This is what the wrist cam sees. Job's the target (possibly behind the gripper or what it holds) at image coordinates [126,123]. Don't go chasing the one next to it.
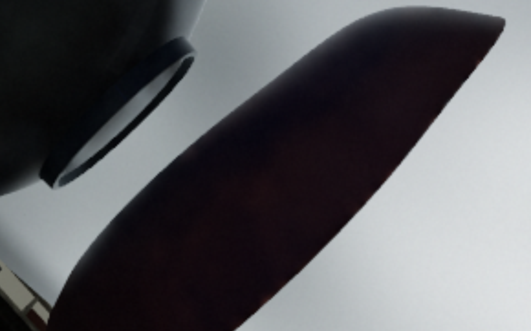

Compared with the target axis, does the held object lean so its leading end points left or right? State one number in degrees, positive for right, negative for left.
0.3
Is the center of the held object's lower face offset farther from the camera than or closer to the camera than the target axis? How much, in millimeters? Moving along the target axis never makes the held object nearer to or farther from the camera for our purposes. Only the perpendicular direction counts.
Can't tell exactly from this view: somewhere between 9 mm closer and 10 mm farther. A closer look or another angle would help.
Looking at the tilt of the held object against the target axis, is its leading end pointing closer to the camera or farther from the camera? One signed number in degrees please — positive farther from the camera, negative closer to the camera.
9.0
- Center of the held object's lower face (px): (190, 173)
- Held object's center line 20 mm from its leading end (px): (238, 224)
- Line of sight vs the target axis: 83.1°
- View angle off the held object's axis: 85.0°
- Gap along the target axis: 23 mm
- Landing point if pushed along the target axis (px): (136, 117)
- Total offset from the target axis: 6 mm
